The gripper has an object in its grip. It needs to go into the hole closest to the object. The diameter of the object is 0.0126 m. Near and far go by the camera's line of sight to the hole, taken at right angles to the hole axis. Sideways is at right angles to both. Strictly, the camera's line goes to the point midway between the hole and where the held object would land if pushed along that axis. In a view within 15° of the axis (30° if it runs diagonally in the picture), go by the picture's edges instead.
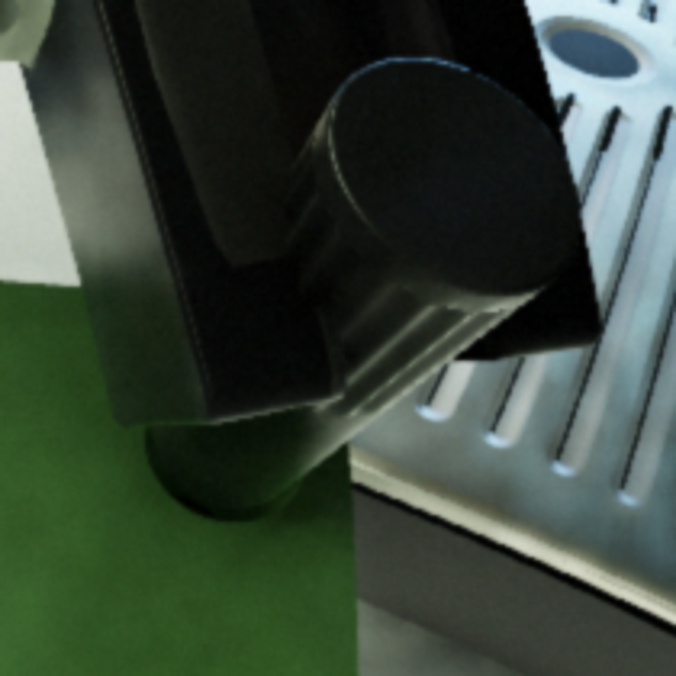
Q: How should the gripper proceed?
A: Tilt the object's rear end 5 degrees left and 9 degrees away from the camera, pivoting on its leading end. Then push it straight in.
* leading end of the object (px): (228, 434)
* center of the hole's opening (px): (226, 446)
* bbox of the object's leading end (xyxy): [151, 363, 302, 509]
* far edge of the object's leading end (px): (261, 374)
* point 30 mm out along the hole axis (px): (347, 220)
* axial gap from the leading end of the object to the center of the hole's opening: 2 mm
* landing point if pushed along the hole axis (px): (223, 443)
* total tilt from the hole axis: 10 degrees
